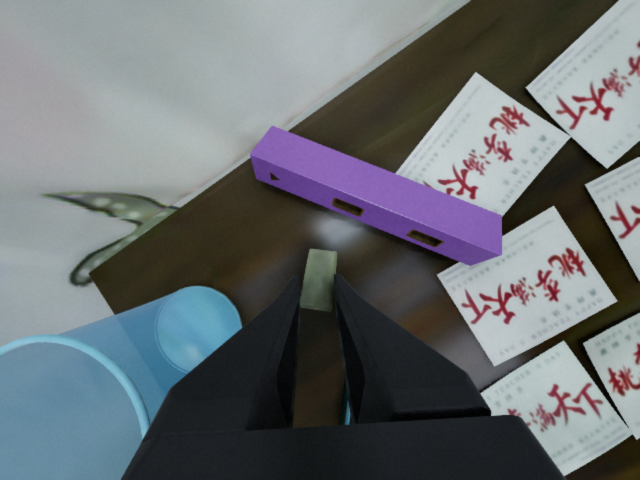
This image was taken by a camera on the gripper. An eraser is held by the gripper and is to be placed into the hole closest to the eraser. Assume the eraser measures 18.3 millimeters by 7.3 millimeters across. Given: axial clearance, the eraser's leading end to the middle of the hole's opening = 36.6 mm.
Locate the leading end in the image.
(323, 251)
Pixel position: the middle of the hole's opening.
(347, 207)
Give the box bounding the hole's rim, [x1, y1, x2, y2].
[333, 198, 362, 216]
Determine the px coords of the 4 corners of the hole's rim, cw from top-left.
(335, 198), (362, 209), (358, 216), (333, 205)
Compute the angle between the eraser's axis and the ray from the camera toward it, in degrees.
62°
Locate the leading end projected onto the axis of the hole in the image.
(329, 251)
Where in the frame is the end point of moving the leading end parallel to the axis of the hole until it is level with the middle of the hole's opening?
(341, 208)
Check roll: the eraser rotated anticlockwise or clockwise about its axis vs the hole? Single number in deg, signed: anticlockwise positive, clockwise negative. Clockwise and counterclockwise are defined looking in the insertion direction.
9
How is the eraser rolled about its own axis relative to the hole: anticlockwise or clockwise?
anticlockwise
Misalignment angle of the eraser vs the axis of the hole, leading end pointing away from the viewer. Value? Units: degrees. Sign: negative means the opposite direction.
7
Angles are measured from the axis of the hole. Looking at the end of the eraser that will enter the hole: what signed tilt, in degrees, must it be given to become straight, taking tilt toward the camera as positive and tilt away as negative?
7°
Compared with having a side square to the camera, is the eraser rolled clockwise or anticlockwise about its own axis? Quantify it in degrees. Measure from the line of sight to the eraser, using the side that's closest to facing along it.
anticlockwise, 3°
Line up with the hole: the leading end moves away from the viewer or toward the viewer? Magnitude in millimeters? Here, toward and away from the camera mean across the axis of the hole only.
toward, 4.1 mm
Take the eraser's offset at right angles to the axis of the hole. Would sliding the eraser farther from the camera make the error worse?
Yes
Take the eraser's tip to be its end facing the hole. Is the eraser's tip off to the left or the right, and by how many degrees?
The left, 13°
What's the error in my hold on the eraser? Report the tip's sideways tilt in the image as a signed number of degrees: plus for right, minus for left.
-13°
